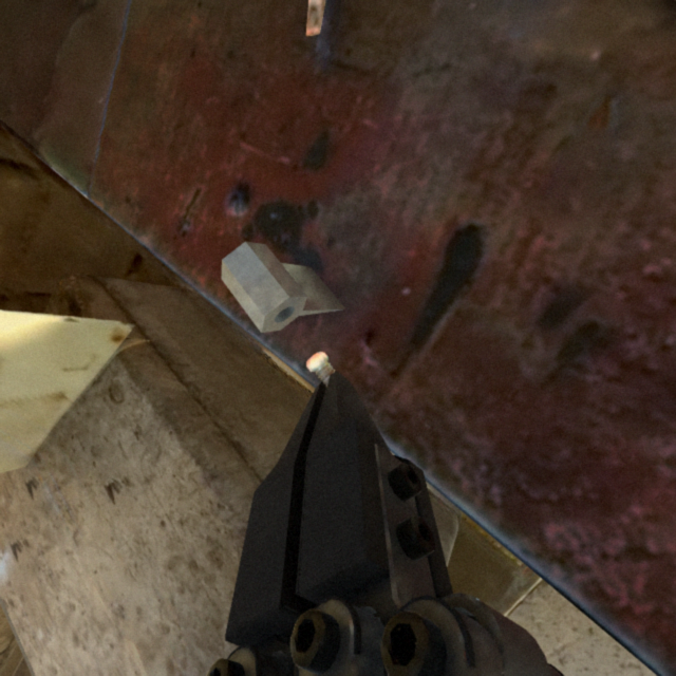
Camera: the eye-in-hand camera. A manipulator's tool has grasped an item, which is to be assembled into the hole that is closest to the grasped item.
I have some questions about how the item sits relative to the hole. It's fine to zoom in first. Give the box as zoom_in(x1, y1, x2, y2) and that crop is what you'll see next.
zoom_in(230, 300, 350, 420)
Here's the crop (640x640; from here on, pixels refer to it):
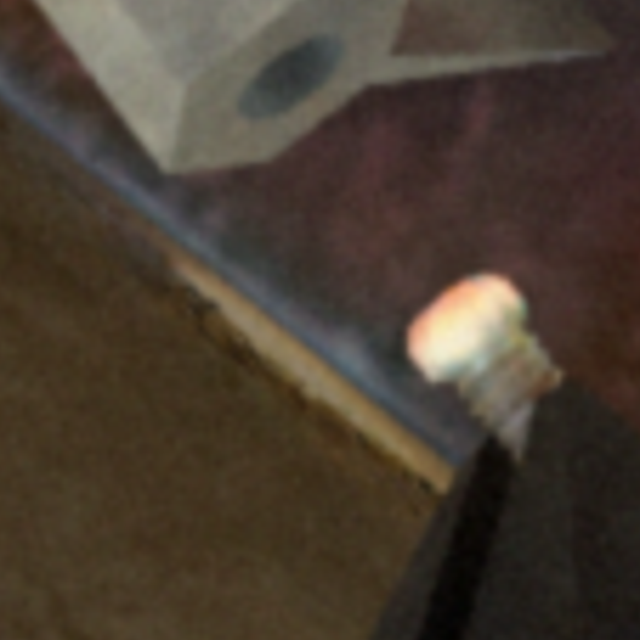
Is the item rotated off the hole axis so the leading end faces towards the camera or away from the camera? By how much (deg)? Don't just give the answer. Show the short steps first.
If it were straight, the item would be seen about 73° from end-on
It's seen about 80° from end-on
Its tail end leans 80 - 73 = 7° away from the camera, so its leading end points towards the camera
So: towards, 7°
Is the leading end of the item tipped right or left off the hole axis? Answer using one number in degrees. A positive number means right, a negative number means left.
0
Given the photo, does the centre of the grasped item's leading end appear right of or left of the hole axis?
left
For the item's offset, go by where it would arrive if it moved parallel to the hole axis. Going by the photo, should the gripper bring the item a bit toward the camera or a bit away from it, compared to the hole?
A bit away from the camera, 2.8 mm.
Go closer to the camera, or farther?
Farther.
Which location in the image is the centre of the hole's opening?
(291, 78)
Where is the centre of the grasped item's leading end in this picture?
(444, 299)
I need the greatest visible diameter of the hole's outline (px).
126 px
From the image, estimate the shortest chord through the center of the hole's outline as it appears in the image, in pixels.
51 px
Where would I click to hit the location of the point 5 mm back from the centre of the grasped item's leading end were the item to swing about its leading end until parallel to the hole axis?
(501, 373)
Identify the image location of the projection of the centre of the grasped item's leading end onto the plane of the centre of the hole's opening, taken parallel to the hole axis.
(266, 71)
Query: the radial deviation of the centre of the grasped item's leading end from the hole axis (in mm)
2.9 mm
